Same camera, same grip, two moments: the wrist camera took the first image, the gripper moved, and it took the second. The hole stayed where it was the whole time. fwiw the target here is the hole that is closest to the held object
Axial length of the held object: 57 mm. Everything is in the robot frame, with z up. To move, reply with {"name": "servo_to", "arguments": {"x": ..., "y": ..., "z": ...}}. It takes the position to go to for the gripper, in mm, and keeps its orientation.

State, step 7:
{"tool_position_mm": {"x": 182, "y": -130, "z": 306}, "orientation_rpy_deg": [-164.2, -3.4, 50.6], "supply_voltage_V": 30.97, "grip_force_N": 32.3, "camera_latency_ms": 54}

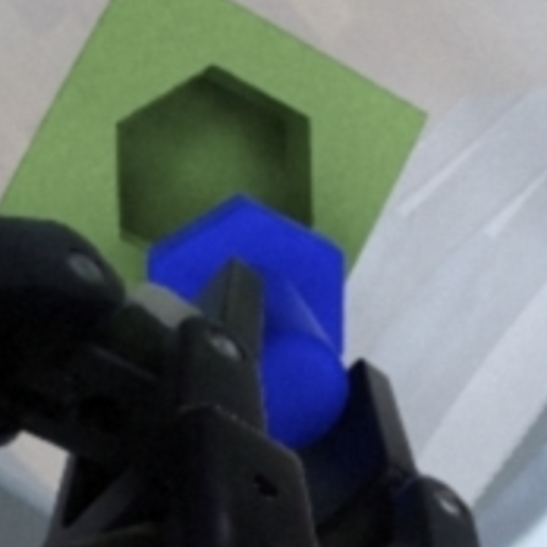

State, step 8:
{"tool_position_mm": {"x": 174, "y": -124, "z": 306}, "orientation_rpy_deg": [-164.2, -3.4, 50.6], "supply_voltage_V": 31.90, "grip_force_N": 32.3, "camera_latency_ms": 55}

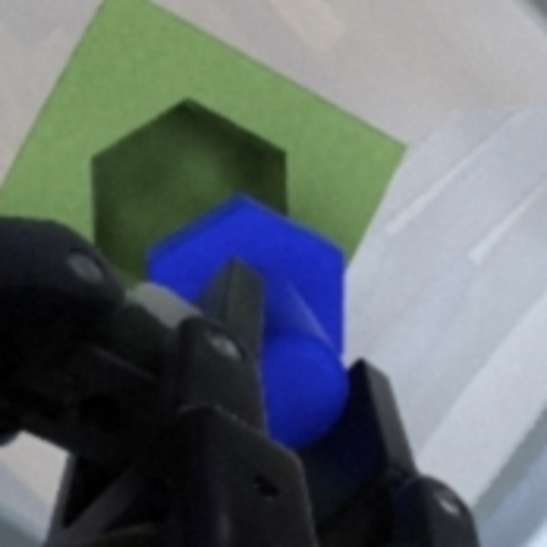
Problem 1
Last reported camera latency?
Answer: 55 ms
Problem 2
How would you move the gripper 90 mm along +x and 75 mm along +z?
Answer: {"name": "servo_to", "arguments": {"x": 264, "y": -124, "z": 381}}
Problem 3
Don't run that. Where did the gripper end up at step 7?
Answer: {"x": 182, "y": -130, "z": 306}
